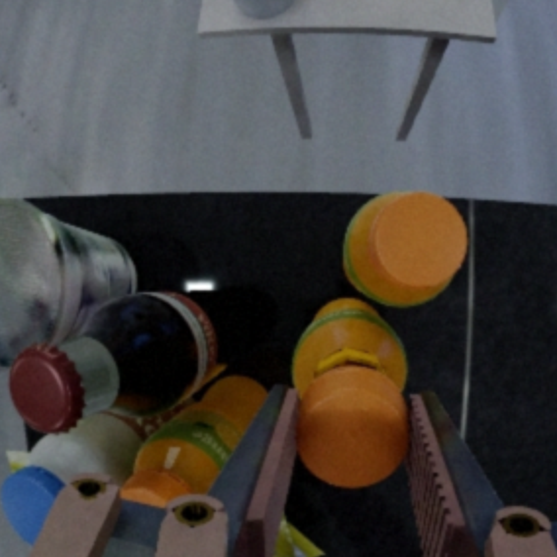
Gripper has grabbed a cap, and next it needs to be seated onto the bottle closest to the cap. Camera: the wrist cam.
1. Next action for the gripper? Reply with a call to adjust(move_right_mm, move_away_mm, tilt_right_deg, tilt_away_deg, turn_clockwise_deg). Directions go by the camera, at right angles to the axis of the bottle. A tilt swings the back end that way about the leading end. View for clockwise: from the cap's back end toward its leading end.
adjust(0.1, -4.1, 1, -5, 0)
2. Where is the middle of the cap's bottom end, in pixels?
(352, 416)
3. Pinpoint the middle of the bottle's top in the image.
(351, 395)
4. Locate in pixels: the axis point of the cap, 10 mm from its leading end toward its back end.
(352, 430)
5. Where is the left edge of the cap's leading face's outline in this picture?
(298, 419)
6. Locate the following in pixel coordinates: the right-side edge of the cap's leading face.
(406, 412)
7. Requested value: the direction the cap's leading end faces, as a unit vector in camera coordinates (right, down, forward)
[0.04, -0.04, 1.00]
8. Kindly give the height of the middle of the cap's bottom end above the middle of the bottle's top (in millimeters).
9.0
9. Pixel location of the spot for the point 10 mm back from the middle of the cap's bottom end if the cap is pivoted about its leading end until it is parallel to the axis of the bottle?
(352, 427)
